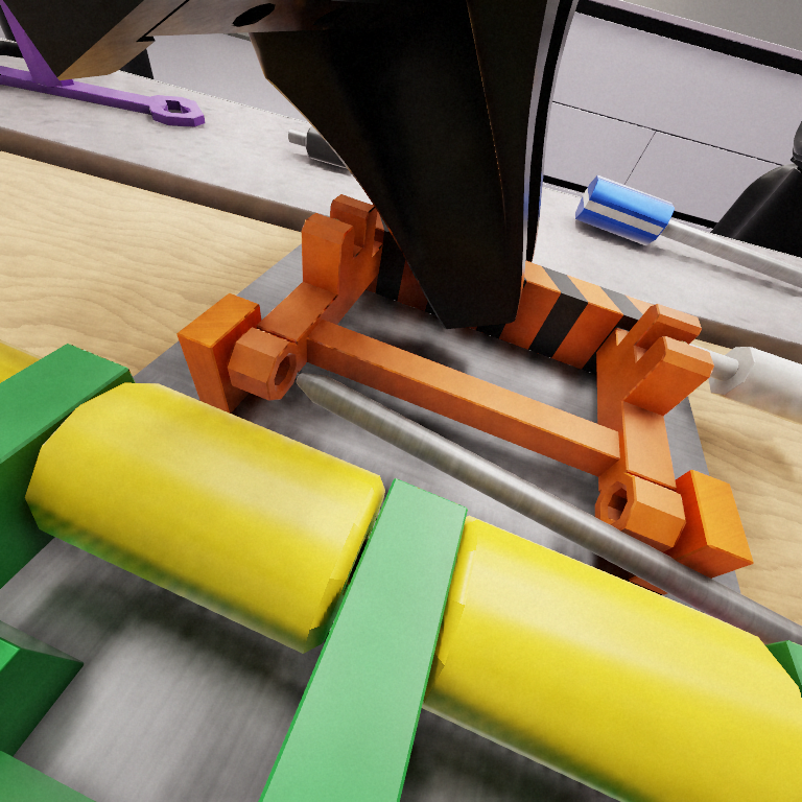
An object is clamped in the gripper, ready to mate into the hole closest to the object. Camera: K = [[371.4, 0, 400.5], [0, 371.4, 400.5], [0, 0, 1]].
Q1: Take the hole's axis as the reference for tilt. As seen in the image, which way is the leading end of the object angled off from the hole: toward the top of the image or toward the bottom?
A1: top
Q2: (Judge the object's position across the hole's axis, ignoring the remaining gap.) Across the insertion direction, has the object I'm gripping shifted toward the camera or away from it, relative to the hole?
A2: It has shifted toward the camera.
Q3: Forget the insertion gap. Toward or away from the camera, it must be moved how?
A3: Away from the camera
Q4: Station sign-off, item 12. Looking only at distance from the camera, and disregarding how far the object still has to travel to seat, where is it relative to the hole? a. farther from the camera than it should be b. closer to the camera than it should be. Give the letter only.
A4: b
